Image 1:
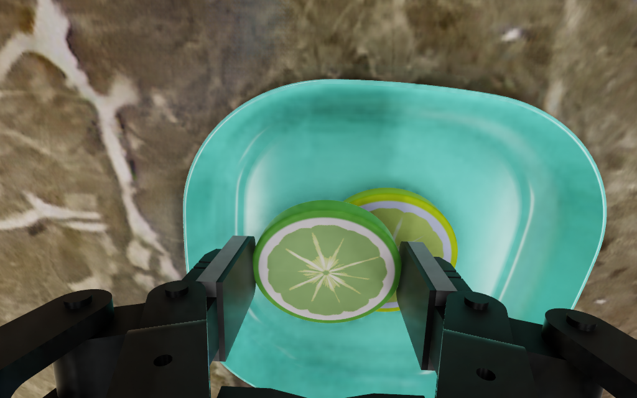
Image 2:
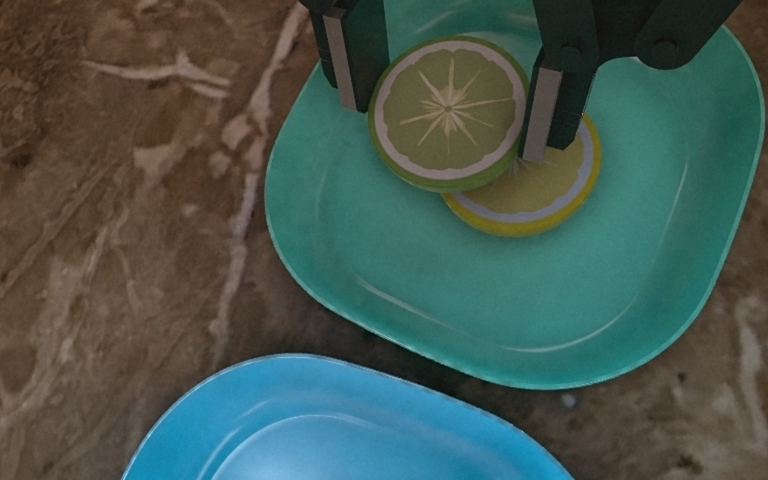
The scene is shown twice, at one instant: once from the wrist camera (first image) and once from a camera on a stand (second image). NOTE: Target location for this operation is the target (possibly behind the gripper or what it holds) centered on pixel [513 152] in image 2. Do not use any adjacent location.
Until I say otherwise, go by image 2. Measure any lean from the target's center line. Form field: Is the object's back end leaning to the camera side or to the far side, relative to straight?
The back end leans 6° to the camera side.

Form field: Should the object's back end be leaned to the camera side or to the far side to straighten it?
The back end should be leaned 6° to the far side.

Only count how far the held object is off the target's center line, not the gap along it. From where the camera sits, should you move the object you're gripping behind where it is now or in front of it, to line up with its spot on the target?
In front

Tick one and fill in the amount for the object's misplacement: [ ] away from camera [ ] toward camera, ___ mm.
Away from camera, 11 mm

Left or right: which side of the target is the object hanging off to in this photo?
left
